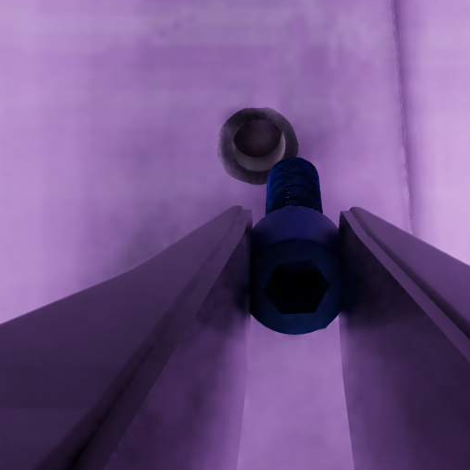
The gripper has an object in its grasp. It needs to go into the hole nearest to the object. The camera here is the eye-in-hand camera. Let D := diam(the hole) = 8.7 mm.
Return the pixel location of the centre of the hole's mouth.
(259, 146)
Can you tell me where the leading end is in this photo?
(293, 180)
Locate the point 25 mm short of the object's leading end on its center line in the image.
(295, 272)
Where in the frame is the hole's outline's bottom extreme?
(259, 172)
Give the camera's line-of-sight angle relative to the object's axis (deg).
25 degrees
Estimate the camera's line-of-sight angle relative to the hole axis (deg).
13 degrees
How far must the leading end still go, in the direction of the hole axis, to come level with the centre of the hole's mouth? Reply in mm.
Hard to tell when looking along the axis: about 1 to 14 mm. A side view would help.
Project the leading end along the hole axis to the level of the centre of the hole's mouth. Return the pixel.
(289, 167)
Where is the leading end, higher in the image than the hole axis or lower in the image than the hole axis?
Lower
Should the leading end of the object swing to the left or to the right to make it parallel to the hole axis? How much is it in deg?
Left, 4 degrees
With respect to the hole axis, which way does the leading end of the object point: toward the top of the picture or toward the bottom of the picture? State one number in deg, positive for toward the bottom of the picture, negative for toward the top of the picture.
-10
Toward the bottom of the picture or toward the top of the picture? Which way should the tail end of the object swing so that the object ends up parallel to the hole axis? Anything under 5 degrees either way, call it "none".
Up
